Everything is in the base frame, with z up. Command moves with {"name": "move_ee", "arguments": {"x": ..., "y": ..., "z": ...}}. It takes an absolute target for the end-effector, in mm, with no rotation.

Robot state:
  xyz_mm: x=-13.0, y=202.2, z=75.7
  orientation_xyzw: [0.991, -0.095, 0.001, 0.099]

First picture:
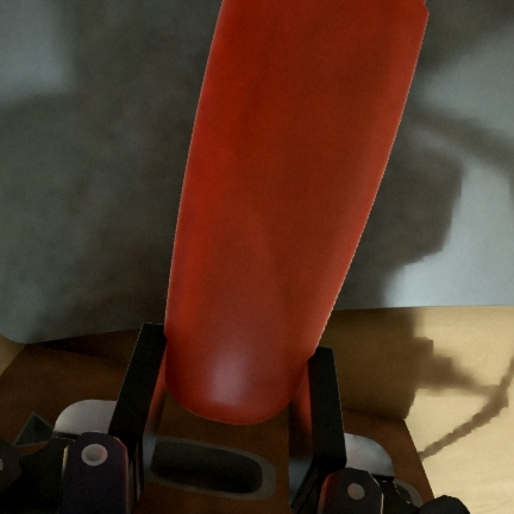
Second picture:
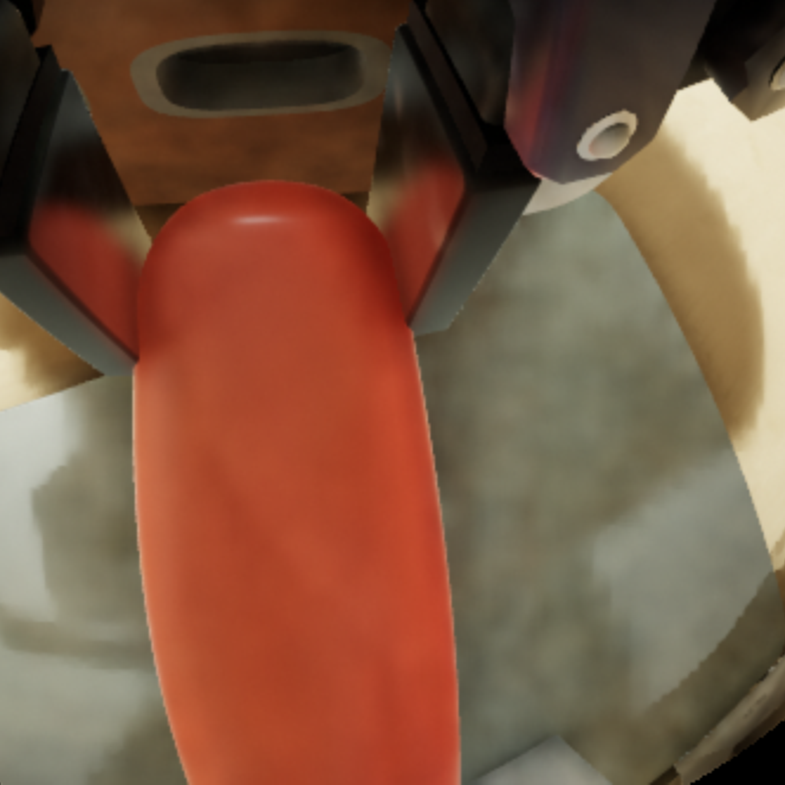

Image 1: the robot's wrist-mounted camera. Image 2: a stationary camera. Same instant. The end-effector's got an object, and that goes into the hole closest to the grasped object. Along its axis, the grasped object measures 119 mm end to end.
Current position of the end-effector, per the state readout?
x=-13.0, y=202.2, z=75.7
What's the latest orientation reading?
[0.991, -0.095, 0.001, 0.099]
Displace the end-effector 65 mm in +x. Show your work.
Now at x=-13.0, y=202.2, z=75.7
Move by x=65.0, y=0.0, z=0.0
x: -13.0 + 65.0 = 52.0
y: 202.2 + 0.0 = 202.2
z: 75.7 + 0.0 = 75.7
Answer: {"name": "move_ee", "arguments": {"x": 52.0, "y": 202.2, "z": 75.7}}
